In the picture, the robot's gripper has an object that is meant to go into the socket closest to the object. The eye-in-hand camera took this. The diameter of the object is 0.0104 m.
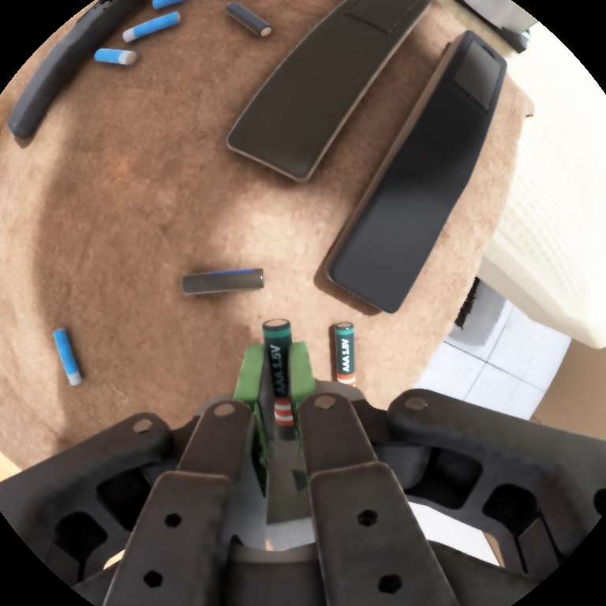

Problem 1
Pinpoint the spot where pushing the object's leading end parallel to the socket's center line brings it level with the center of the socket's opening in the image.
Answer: (289, 427)
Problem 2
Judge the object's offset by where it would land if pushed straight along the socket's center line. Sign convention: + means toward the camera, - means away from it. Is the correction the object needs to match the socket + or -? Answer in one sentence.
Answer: The correction is +.
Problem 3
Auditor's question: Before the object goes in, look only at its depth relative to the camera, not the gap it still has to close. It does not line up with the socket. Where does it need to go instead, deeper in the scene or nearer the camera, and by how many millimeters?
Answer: Nearer the camera, 2 mm
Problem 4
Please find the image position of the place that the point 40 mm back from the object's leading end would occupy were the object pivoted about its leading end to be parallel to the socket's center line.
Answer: (277, 334)
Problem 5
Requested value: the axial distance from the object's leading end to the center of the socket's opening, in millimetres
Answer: 4 mm
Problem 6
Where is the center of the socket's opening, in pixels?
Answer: (290, 430)
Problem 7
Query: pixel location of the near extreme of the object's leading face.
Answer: (289, 427)
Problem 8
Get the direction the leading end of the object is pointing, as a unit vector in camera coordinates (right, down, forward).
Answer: [0.08, 0.97, 0.23]
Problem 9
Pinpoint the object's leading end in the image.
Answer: (288, 420)
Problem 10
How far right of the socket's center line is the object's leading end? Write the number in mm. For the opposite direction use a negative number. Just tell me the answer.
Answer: 0
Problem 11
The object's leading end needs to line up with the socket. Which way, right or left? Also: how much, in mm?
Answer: 0 mm
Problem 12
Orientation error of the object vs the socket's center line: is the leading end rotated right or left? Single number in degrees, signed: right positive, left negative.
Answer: 0
